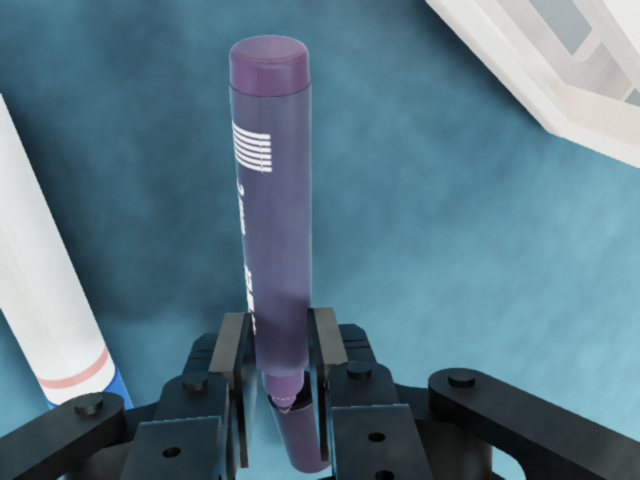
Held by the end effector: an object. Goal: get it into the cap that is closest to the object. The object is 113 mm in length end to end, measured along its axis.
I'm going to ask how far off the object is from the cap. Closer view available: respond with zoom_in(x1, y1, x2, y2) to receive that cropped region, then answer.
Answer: zoom_in(210, 320, 360, 470)
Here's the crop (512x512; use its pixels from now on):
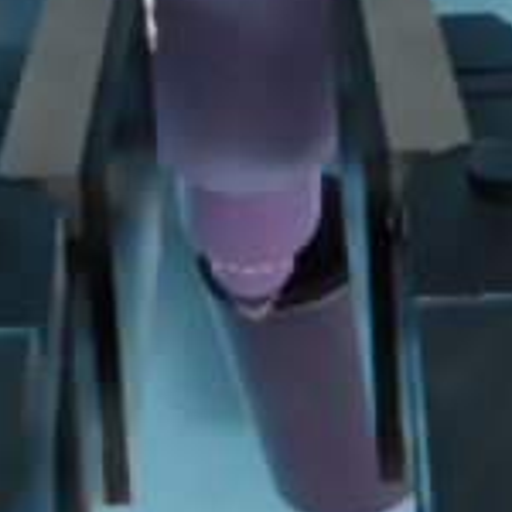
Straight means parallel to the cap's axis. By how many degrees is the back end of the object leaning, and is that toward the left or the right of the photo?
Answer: 10°, toward the right.
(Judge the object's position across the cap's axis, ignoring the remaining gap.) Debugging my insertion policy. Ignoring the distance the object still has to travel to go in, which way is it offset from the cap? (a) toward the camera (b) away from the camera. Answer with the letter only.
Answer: a
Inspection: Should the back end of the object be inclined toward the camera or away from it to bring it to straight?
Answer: The back end should be inclined 7° away from the camera.
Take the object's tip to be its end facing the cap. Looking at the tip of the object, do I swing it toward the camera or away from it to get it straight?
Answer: Toward
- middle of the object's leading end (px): (254, 312)
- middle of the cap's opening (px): (287, 237)
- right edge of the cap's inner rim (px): (351, 216)
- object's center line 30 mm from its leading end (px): (244, 79)
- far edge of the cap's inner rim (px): (272, 192)
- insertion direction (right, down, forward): [0.18, 0.82, 0.53]
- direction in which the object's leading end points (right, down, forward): [-0.01, 0.80, 0.60]
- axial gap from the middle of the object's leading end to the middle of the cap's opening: 0.0008 m
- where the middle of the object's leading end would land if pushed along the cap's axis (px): (256, 318)
